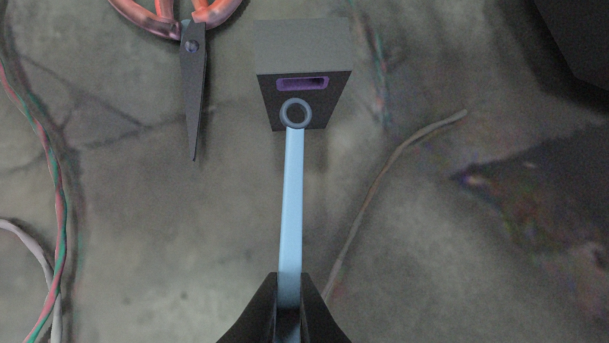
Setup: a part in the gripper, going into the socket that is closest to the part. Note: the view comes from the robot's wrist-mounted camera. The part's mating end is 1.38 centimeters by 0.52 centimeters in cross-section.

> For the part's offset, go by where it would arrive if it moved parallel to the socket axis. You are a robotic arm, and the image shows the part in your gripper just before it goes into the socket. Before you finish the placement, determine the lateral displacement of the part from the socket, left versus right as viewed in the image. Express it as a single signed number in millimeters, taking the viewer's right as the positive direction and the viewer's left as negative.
-3.1 mm

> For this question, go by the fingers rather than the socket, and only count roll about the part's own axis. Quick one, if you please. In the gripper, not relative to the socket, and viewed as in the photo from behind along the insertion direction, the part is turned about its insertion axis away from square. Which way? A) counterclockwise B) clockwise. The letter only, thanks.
B

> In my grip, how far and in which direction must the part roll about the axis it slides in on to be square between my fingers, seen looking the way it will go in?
11° counterclockwise

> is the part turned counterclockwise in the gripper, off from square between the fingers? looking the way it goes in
no

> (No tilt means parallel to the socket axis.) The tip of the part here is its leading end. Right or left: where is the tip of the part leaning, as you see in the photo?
right

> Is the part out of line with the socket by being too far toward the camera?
No

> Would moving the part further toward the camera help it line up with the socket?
Yes

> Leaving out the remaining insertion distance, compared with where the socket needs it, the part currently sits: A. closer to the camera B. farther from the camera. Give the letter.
B

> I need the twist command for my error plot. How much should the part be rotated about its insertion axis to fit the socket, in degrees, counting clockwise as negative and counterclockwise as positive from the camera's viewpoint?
11°

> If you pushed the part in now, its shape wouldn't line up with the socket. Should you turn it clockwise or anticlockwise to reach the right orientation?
Turn it anticlockwise.
